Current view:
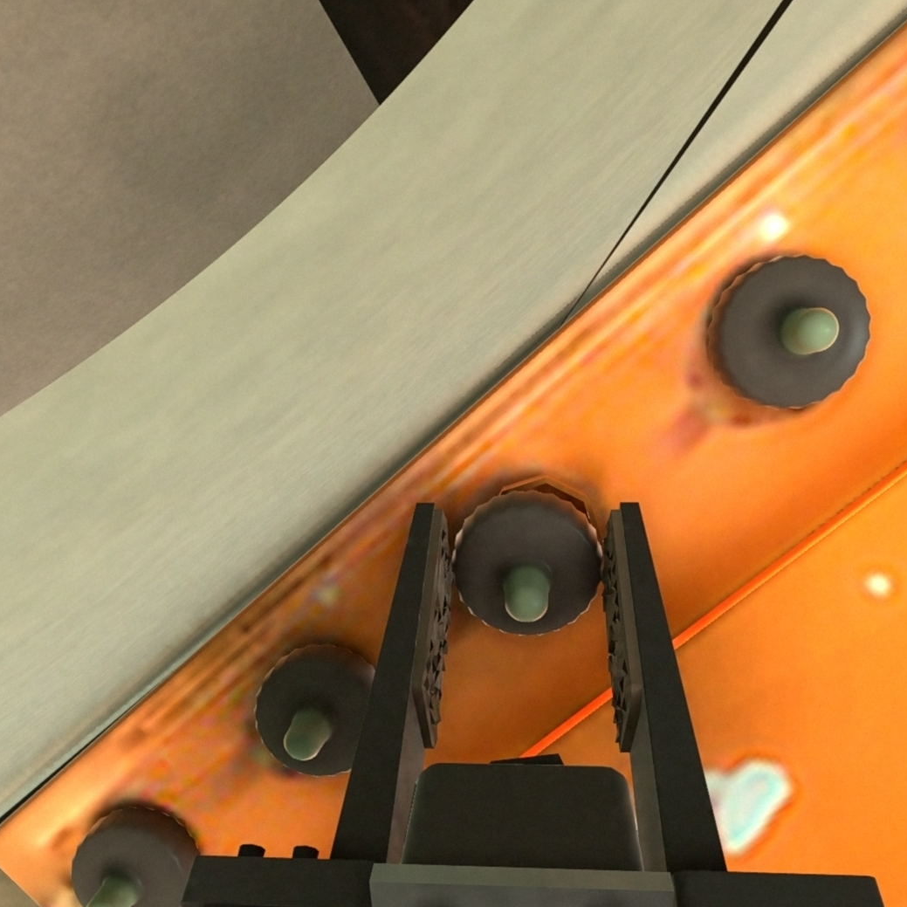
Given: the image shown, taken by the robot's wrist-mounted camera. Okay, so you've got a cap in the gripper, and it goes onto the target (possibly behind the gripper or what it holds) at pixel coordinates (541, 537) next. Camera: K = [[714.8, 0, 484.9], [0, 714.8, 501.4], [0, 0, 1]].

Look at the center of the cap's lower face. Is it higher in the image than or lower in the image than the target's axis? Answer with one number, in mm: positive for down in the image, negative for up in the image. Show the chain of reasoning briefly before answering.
Leading end at [527, 555], target at [541, 537]
Gap along the axis ≈ 6.1 mm
Pushed straight on, it lands at [527, 549]
Its miss has a component of 12.6 px down in the image
Scale that way ≈ 3.86 px/mm
Offset = 12.6 / 3.86 = 3.3 mm
So: 3.3
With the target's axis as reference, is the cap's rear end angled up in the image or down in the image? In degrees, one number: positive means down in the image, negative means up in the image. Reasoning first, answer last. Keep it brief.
Leading end at [527, 555]
20 mm back along its center line: [526, 598]
If it were straight, that would be at [526, 579]
The difference has a component of 20.3 px down in the image
At about 4.41 px/mm, that's 20.3 / 4.41 = 4.6 mm
Its rear end leans asin(4.6 / 20) = 13° that way, so its leading end points up in the image
So: 13
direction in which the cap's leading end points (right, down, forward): [0.06, -0.40, 0.91]
